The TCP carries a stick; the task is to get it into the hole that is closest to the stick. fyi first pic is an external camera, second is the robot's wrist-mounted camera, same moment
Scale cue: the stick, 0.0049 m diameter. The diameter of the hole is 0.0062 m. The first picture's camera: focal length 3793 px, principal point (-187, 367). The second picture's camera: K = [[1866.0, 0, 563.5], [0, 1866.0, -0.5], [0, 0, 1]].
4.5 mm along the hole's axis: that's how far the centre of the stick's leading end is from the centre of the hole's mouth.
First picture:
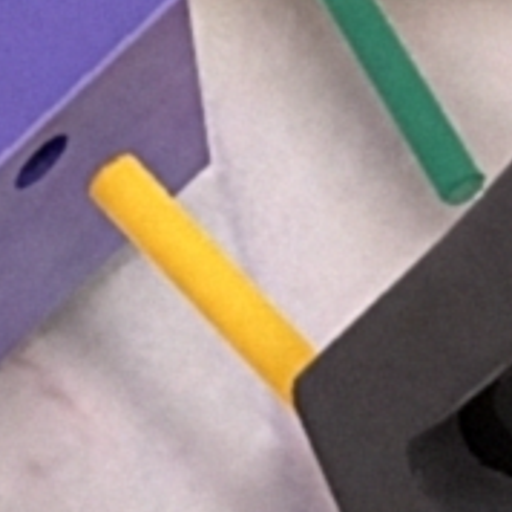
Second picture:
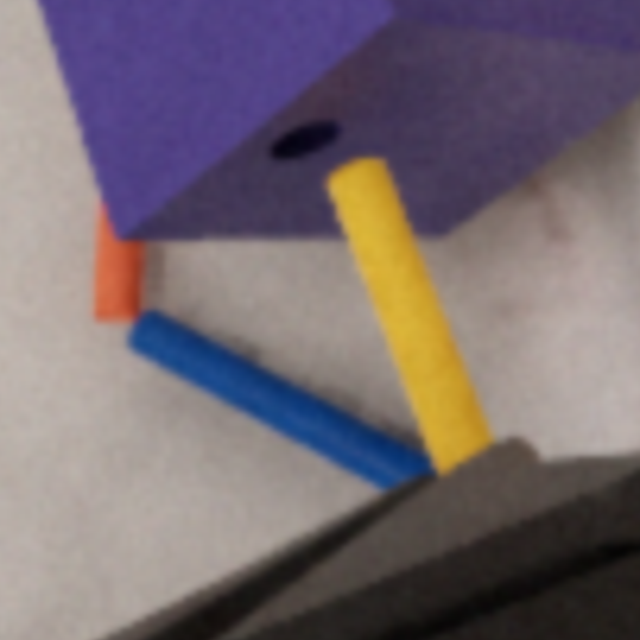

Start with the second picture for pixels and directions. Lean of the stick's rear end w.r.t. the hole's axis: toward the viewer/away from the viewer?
Away
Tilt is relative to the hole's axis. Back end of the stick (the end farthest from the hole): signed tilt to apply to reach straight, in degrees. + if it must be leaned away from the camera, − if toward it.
-4°
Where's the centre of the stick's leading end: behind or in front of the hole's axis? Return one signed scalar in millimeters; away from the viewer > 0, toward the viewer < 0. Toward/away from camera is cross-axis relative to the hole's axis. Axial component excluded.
-1.9
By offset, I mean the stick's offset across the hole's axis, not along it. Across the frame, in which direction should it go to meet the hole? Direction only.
left
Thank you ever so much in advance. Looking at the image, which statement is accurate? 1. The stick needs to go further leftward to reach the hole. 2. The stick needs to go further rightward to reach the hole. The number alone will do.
1
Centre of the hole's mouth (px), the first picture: (41, 161)
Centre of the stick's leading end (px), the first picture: (107, 172)
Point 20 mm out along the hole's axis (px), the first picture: (209, 322)
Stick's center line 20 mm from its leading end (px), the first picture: (269, 344)
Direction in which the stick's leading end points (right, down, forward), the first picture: [-0.64, -0.72, 0.27]
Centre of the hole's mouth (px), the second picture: (306, 140)
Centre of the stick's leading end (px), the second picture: (354, 169)
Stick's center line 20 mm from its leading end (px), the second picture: (446, 406)
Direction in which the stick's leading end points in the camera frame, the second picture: [-0.38, -0.86, 0.33]
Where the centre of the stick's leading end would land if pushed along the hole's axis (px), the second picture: (335, 119)
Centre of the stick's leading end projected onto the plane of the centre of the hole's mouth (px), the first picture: (70, 136)
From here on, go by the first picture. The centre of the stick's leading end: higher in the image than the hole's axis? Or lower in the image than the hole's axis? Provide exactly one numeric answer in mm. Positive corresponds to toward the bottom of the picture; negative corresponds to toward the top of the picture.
-3.2
